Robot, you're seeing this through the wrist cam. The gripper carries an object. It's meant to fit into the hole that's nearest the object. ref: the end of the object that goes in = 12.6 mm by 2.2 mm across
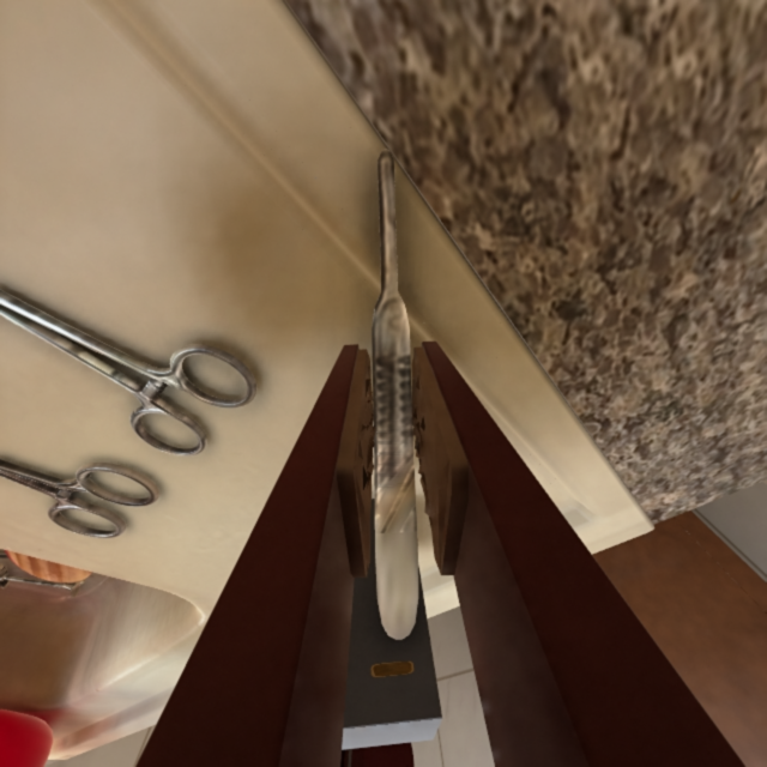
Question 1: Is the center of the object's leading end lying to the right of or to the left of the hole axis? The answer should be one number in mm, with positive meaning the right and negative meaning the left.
3

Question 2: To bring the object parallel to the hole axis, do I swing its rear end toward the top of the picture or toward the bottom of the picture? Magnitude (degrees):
down, 21°

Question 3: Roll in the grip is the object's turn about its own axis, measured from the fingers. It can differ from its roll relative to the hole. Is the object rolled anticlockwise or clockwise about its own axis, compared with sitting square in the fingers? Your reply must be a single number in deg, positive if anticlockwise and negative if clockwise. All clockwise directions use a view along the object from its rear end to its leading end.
1

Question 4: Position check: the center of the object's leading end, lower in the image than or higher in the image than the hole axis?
higher

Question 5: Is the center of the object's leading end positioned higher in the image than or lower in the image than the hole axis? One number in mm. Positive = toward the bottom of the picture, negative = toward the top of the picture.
-3

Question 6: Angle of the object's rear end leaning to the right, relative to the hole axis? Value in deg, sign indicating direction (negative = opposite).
1

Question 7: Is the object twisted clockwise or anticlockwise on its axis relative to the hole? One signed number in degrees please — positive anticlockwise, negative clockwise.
-1

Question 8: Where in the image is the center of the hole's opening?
(392, 668)

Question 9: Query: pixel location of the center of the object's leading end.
(398, 637)

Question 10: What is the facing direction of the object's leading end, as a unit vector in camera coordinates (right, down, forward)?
[0.03, 0.97, 0.22]

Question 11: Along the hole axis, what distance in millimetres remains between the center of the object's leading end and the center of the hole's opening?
Hard to tell when looking along the axis: roughly 13 to 28 mm. A look from the side would help.

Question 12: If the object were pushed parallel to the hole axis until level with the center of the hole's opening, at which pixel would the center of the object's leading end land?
(399, 655)

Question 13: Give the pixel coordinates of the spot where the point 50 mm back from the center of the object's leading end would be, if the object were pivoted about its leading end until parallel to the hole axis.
(395, 563)
